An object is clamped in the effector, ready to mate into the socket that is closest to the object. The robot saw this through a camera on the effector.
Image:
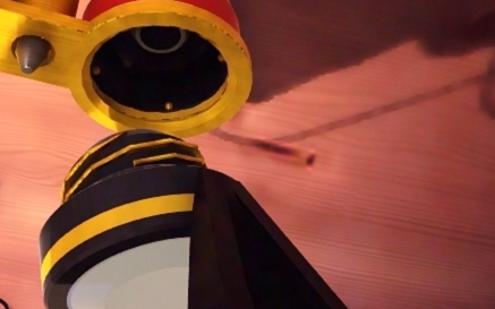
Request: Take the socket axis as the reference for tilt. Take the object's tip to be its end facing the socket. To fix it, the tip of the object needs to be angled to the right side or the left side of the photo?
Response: It needs to be angled to the right side.
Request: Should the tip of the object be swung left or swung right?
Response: It should be swung right.
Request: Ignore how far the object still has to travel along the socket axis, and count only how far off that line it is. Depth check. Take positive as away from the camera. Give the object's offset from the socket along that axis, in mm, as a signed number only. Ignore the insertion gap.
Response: +6
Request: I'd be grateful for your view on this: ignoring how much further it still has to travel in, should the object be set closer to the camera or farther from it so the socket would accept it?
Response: closer
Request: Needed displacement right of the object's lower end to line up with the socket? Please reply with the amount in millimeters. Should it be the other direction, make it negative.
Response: 7
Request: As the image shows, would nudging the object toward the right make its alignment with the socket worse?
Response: No
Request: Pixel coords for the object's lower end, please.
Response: (129, 161)
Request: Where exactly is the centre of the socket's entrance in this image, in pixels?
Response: (158, 83)
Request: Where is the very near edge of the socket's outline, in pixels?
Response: (163, 26)
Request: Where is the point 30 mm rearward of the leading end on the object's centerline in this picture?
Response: (154, 264)
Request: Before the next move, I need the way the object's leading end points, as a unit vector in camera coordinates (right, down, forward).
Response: [-0.21, -0.69, 0.69]
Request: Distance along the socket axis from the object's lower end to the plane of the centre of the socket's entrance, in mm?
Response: 24 mm
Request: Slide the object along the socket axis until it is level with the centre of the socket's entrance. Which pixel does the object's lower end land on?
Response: (135, 96)
